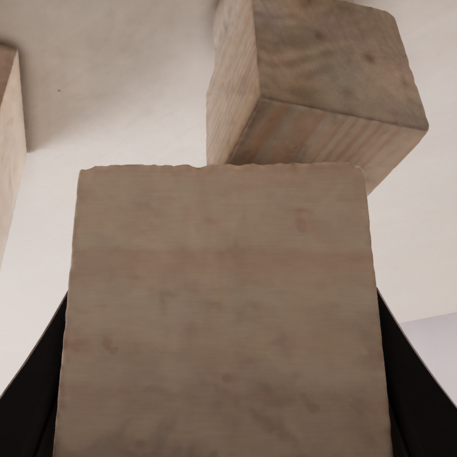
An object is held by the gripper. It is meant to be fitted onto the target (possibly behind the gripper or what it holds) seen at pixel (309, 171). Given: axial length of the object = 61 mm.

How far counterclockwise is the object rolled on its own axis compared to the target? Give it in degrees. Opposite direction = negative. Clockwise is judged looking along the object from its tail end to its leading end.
18
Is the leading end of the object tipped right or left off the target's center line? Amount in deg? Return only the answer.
3° right
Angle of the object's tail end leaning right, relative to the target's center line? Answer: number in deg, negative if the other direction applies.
-3
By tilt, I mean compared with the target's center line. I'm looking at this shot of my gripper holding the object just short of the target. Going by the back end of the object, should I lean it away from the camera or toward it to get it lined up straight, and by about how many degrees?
Toward the camera, 15°
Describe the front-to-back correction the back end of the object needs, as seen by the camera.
Leaning toward the camera
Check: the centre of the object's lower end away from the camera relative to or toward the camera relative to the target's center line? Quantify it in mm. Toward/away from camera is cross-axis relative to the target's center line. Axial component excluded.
10.0 mm toward
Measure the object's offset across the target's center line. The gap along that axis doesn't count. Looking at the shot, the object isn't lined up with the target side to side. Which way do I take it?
Right
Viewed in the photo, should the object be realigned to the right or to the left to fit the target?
Right
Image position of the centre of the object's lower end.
(220, 204)
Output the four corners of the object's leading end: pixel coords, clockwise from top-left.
(75, 163), (364, 160), (317, 231), (126, 232)
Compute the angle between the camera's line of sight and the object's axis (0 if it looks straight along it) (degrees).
73
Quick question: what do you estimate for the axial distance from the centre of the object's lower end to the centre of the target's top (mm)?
15.3
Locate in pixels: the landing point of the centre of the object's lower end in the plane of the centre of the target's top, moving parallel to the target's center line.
(219, 158)
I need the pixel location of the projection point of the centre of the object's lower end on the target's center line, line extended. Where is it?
(315, 216)
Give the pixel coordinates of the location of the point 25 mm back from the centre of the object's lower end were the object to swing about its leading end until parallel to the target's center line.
(222, 293)
